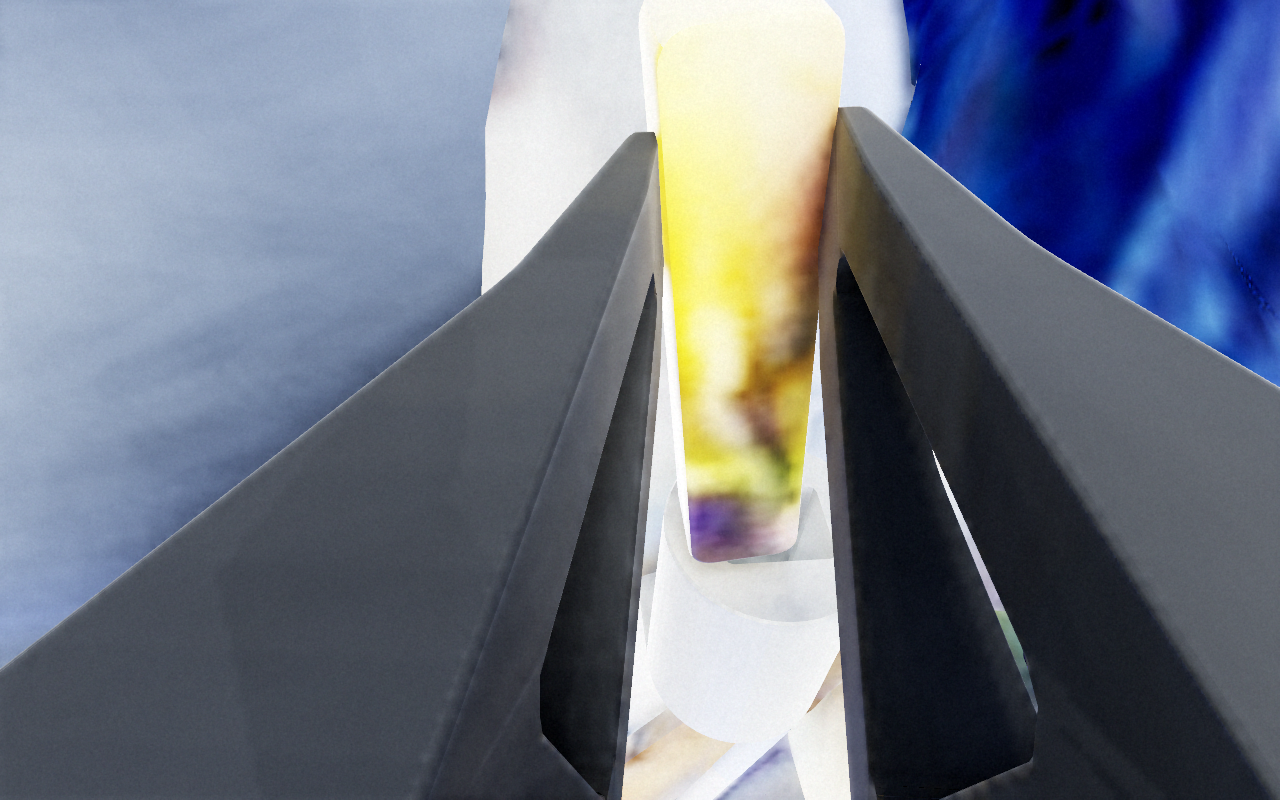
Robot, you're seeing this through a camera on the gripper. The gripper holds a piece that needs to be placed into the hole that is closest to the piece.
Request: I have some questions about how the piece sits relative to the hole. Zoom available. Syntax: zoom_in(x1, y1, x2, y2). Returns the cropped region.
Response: zoom_in(460, 190, 980, 710)
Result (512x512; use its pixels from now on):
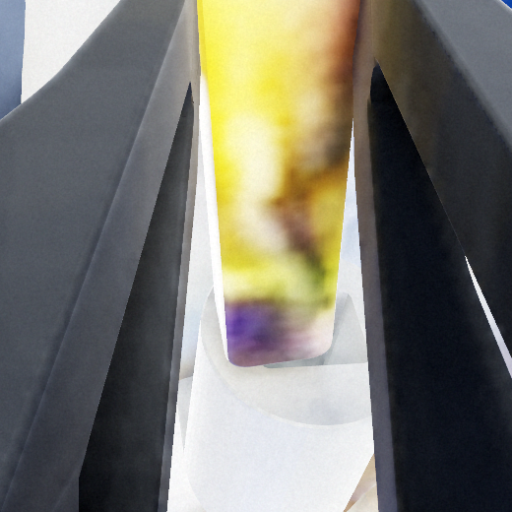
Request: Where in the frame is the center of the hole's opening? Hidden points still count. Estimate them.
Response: (307, 328)
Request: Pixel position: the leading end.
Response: (271, 332)
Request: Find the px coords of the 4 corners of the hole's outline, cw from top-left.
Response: (247, 296), (349, 291), (372, 362), (262, 368)
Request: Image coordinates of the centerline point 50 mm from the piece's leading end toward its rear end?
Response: (272, 102)
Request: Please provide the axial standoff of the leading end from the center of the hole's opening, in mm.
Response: 4.2 mm
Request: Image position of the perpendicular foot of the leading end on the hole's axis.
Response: (312, 314)
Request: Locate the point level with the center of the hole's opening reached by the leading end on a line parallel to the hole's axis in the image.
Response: (268, 345)
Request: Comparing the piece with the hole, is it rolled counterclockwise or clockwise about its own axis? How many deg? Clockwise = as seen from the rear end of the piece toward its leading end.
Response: Counterclockwise, 1 degree
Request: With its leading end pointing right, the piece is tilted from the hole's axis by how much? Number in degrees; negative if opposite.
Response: 8
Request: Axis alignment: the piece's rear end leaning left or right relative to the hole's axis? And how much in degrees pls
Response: Left, 8 degrees
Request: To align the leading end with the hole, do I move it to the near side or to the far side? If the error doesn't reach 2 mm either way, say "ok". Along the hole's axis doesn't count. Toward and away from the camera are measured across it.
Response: Far side
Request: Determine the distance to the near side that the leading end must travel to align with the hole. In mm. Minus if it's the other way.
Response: -6.1
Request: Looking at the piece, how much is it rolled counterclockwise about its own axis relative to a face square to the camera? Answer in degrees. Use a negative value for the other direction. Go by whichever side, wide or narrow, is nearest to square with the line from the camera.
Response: 11
